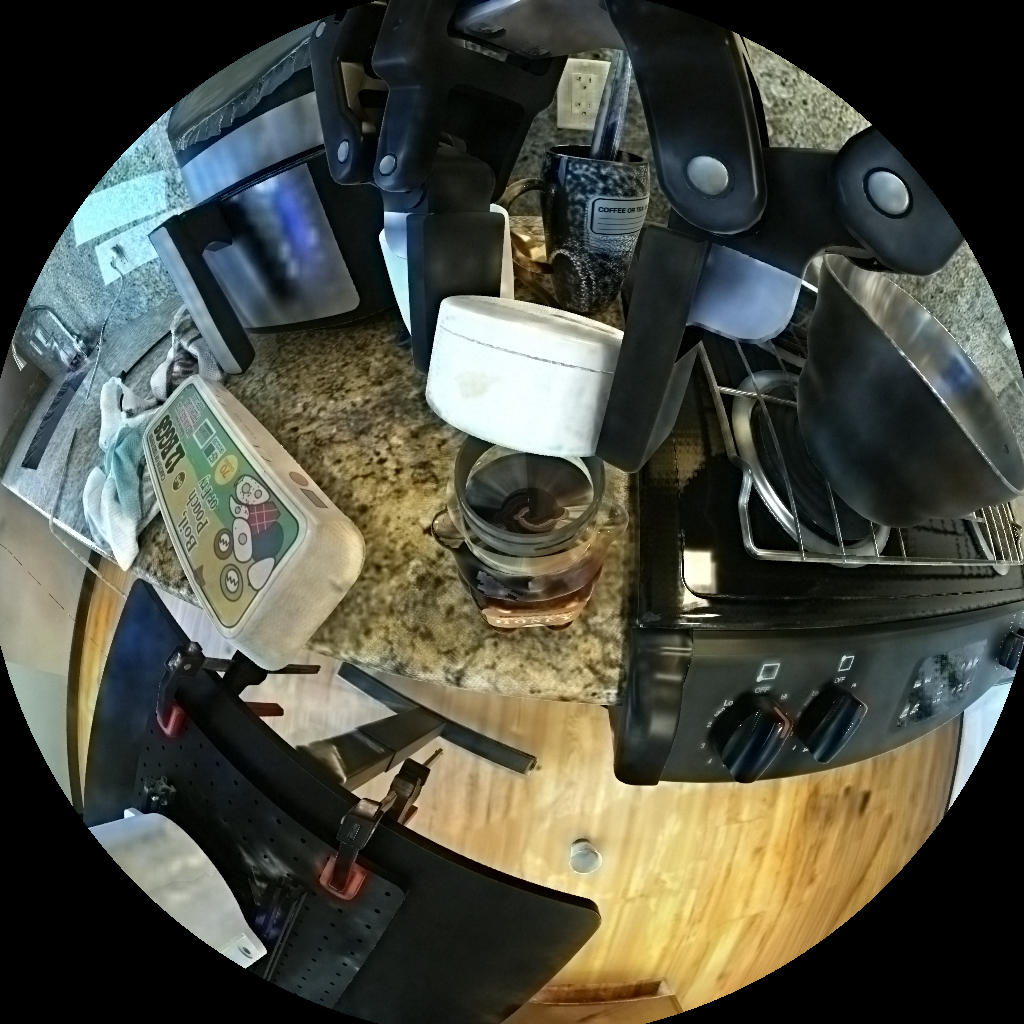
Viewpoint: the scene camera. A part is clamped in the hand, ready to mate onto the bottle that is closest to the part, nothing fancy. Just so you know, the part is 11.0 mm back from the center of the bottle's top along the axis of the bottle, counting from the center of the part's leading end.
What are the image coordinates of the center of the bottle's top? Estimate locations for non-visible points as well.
(529, 466)

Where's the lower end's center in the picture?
(526, 405)

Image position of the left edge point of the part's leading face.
(428, 387)

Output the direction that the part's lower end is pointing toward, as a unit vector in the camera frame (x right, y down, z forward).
[-0.20, 0.77, 0.61]

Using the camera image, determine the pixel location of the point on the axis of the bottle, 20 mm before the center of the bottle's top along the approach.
(528, 406)

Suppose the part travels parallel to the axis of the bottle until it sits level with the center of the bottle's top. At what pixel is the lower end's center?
(527, 436)

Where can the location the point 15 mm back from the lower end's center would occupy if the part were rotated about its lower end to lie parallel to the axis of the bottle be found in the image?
(525, 350)

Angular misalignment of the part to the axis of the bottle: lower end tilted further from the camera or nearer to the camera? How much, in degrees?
nearer, 28°

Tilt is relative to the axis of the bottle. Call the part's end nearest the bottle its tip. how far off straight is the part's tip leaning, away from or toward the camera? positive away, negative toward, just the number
-28°

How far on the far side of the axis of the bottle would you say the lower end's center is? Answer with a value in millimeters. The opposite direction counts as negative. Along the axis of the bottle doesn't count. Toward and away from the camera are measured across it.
8.0

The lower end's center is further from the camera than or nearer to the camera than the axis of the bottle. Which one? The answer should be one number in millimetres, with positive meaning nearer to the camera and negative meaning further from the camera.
-8.0

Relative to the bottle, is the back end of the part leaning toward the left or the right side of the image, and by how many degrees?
Toward the right side, 14 degrees
